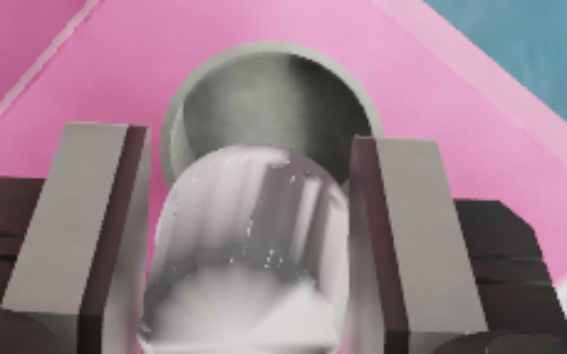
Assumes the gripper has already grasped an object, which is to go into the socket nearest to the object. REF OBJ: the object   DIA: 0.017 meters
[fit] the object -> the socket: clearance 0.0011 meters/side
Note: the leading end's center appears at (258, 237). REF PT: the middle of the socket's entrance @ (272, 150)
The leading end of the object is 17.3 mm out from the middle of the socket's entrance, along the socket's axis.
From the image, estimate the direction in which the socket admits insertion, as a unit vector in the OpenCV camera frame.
[0.06, -0.13, 0.99]
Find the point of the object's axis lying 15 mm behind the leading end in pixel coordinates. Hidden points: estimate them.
(240, 323)
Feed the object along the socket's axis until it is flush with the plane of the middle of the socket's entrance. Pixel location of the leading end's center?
(270, 166)
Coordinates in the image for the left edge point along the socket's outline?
(171, 131)
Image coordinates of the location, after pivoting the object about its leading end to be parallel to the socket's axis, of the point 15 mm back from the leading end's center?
(245, 312)
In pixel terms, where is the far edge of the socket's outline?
(254, 246)
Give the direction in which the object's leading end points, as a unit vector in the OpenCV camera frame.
[0.09, -0.20, 0.98]
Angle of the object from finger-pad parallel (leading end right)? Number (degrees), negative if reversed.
4.6
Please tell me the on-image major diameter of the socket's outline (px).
205 px
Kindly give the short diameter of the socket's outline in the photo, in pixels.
195 px
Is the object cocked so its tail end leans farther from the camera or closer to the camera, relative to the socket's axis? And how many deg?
farther, 4.0°
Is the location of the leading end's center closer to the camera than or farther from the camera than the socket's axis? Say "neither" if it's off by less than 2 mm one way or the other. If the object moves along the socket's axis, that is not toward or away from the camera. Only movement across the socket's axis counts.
neither
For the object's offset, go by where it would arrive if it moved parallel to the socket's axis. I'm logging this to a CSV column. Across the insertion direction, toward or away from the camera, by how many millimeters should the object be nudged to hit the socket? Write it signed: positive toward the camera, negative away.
1.6
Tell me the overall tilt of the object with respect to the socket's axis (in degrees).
4.0°
